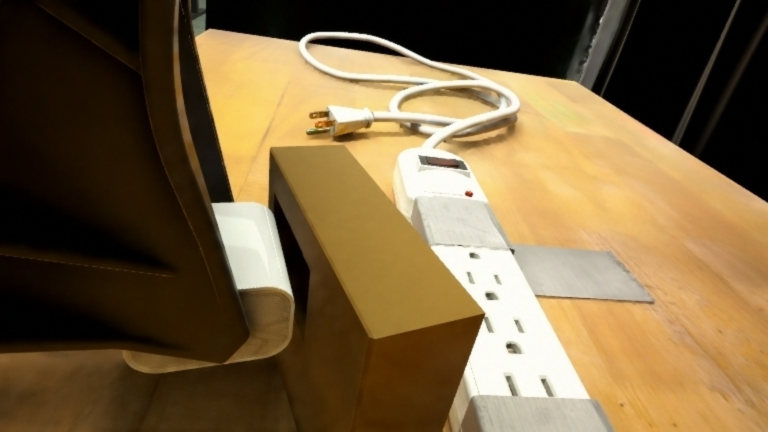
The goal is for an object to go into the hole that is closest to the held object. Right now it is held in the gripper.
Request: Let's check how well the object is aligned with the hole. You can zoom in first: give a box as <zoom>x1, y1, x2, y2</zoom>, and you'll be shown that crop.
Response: <zoom>130, 122, 440, 432</zoom>
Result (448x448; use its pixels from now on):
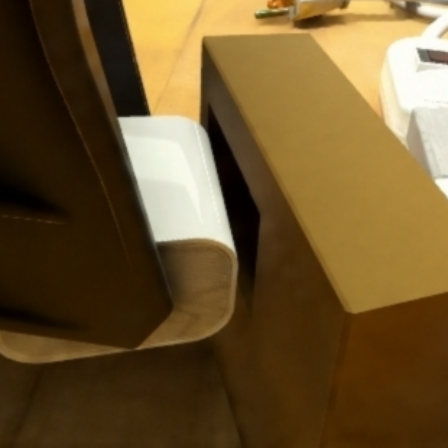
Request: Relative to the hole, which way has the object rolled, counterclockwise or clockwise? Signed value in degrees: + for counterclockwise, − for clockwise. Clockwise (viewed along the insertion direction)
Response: -1
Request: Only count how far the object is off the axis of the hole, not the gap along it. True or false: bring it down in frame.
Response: False
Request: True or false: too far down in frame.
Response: True
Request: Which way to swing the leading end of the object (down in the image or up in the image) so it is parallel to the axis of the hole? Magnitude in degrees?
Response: up, 4 degrees
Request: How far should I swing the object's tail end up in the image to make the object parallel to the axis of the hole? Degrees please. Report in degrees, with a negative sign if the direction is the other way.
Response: -4
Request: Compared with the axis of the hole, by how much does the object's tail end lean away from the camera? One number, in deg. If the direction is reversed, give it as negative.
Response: 4
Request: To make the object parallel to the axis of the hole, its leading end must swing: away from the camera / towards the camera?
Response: away
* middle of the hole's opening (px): (228, 203)
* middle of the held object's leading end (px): (220, 218)
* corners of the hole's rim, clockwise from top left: (208, 101), (260, 213), (251, 319), (205, 196)
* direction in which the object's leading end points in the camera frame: [0.93, -0.03, 0.36]
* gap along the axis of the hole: 2.1 mm
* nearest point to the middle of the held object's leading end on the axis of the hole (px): (218, 205)
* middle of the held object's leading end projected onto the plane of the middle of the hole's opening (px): (230, 216)
